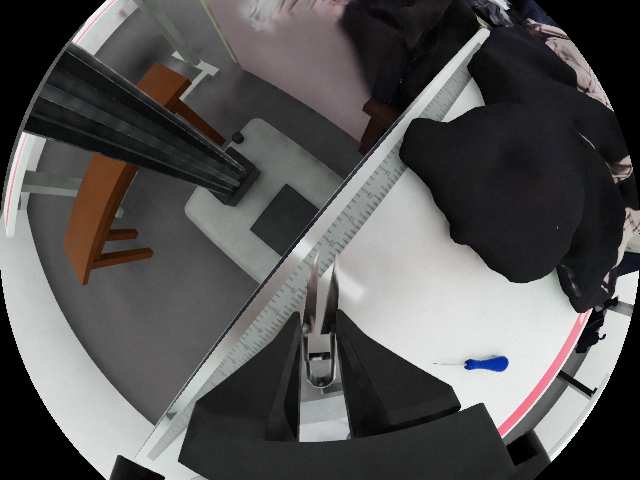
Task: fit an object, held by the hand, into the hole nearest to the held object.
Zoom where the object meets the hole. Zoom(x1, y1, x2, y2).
zoom(280, 290, 390, 400)
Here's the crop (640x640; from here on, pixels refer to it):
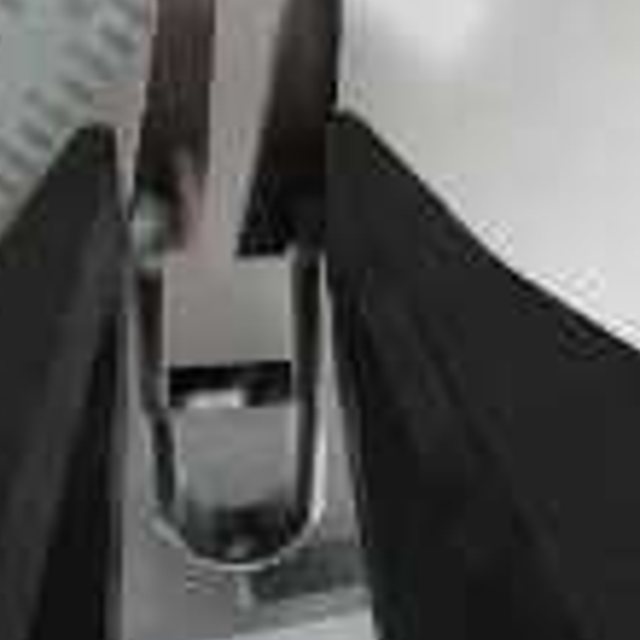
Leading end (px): [238, 544]
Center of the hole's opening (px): [320, 566]
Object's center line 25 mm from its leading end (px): [238, 448]
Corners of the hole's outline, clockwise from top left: [237, 558], [398, 524], [407, 573], [237, 608]
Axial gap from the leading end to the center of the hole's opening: 4.5 mm
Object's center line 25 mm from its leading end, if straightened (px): [183, 397]
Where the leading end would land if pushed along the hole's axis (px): [247, 568]

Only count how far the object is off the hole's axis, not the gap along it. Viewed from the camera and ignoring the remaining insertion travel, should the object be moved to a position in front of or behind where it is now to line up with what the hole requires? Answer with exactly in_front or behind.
in_front

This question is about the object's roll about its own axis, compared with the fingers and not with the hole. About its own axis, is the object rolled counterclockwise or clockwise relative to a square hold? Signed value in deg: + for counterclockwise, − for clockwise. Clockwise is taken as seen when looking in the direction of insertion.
0

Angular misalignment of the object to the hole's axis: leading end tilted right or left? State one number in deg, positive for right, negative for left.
-10

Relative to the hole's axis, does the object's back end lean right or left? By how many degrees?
10 degrees right

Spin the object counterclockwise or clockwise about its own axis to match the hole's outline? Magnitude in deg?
1 degree clockwise

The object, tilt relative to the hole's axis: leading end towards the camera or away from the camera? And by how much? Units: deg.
25 degrees away

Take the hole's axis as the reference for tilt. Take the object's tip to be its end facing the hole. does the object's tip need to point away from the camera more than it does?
no
